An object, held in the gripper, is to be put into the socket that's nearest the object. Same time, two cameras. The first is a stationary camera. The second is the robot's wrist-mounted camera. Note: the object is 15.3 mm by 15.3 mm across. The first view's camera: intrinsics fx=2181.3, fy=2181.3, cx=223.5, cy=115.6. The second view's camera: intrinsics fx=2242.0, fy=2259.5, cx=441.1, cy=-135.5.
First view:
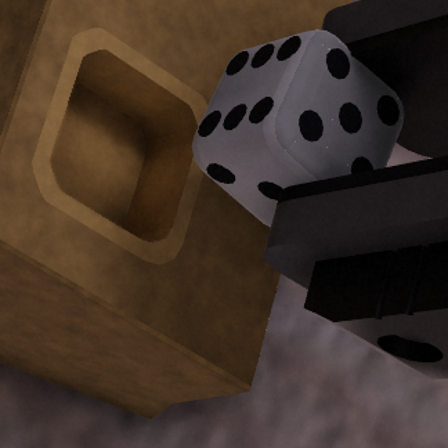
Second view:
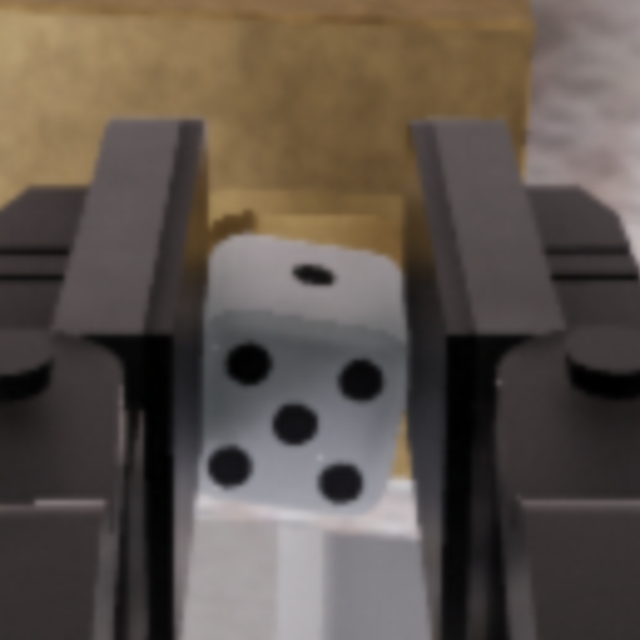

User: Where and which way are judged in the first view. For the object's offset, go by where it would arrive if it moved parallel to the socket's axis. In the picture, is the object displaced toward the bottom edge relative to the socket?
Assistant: Yes
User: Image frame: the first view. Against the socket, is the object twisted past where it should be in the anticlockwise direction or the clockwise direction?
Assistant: clockwise
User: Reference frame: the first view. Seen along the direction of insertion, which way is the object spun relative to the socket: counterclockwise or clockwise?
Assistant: It's spun clockwise.
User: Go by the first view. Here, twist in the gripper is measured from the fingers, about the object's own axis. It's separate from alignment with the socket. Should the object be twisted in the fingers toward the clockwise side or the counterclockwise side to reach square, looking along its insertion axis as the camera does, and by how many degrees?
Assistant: the counterclockwise side, 10 degrees
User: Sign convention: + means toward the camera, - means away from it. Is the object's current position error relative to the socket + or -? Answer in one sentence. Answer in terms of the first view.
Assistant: The error is -.
